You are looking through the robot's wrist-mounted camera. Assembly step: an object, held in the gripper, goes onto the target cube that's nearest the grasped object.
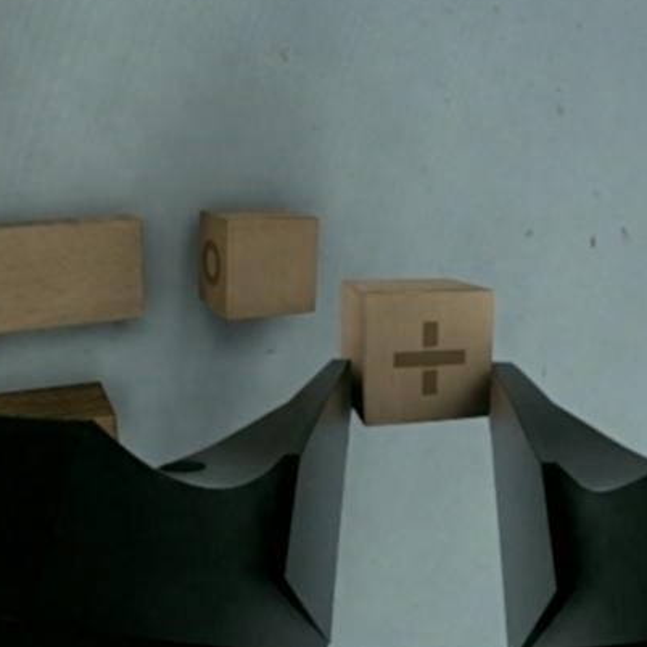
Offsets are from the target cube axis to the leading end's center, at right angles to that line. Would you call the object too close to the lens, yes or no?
No
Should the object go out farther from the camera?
No
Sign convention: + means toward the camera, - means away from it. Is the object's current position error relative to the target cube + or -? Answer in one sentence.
The error is -.
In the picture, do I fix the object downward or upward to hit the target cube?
Fix it upward in the picture.
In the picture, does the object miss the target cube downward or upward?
It misses downward in the picture.
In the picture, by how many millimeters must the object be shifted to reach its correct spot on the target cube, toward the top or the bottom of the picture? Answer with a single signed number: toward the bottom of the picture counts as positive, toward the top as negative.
-3 mm
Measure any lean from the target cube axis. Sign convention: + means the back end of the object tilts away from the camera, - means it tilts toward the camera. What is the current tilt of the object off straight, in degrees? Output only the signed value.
-20.7
